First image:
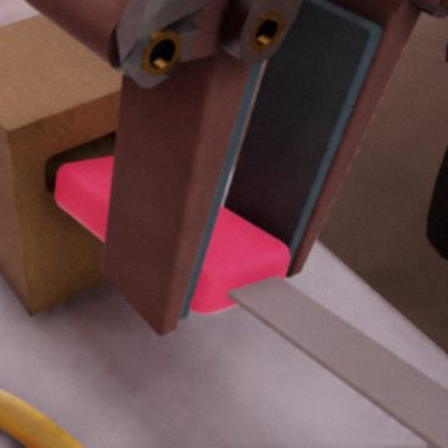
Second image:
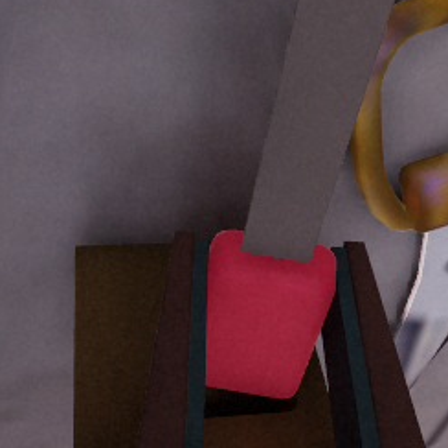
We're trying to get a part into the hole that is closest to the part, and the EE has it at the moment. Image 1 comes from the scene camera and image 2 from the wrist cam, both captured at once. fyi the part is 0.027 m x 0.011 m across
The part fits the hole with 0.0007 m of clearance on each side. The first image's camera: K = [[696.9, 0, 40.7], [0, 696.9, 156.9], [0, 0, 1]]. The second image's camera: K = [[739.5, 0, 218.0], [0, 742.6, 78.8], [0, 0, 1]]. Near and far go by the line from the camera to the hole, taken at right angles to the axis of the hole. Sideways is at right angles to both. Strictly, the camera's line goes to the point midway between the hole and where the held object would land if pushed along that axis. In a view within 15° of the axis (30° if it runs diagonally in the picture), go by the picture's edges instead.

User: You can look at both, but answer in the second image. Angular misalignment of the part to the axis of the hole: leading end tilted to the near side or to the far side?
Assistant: far side
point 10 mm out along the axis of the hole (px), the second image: (246,369)
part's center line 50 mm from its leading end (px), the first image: (224,266)
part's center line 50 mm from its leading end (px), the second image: (269,274)
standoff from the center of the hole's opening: 0.14 cm
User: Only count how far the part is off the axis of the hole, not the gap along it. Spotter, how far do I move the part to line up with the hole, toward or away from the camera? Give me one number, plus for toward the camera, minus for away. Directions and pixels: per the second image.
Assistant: +3.8 mm
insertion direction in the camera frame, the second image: [-0.12, 0.79, 0.60]
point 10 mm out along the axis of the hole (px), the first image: (112,178)
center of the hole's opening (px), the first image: (92,159)
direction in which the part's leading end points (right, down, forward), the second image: [-0.08, 0.70, 0.71]
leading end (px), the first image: (91,174)
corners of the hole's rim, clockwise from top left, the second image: (183,372), (289,365), (300,410), (188,419)
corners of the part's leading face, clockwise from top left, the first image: (54,162), (129,151), (124,184), (51,198)
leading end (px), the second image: (244,375)
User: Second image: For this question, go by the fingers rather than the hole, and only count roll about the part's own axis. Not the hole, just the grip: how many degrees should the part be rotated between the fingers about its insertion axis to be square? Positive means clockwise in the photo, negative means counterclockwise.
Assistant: -6°
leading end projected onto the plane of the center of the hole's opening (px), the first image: (88,171)
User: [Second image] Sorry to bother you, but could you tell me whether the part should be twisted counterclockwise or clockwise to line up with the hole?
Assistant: Counterclockwise
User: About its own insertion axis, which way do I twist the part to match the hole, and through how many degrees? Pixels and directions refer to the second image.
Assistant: Counterclockwise, through 15 degrees.
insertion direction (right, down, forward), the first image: [-0.47, -0.50, 0.72]
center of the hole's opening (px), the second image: (241,391)
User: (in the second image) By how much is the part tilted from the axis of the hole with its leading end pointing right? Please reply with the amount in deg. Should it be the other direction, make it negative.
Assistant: 0
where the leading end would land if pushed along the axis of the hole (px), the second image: (243,378)
